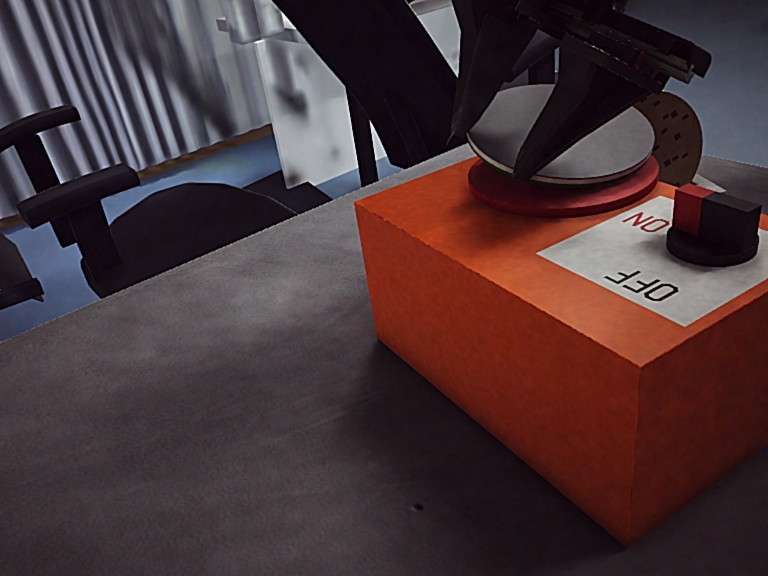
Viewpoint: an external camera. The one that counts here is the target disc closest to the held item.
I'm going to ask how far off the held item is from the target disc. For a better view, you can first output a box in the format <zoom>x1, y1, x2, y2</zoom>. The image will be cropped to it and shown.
<zoom>340, 0, 740, 400</zoom>
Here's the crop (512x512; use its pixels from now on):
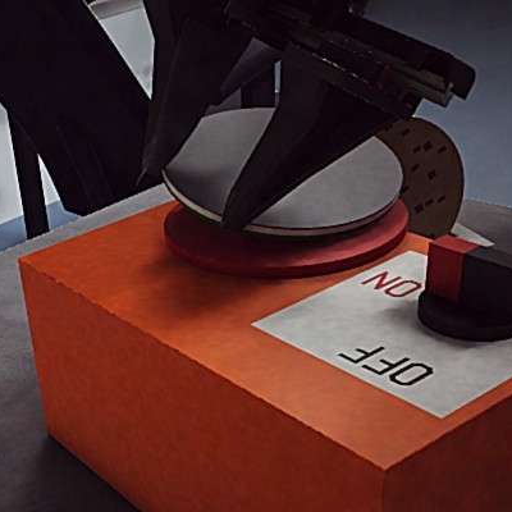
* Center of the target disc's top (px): (281,215)
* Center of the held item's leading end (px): (278,173)
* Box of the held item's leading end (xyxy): [161, 118, 399, 239]
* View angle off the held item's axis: 60°
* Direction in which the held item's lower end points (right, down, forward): [0.02, 0.73, 0.68]
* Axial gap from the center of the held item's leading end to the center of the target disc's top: 16 mm
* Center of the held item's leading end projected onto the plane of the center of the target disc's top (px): (278,203)

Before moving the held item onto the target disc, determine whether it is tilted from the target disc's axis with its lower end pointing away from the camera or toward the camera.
Away

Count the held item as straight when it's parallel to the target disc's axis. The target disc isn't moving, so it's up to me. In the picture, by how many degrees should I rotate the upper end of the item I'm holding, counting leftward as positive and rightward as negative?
9°

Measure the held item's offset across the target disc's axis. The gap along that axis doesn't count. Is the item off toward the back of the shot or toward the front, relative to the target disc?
Toward the back
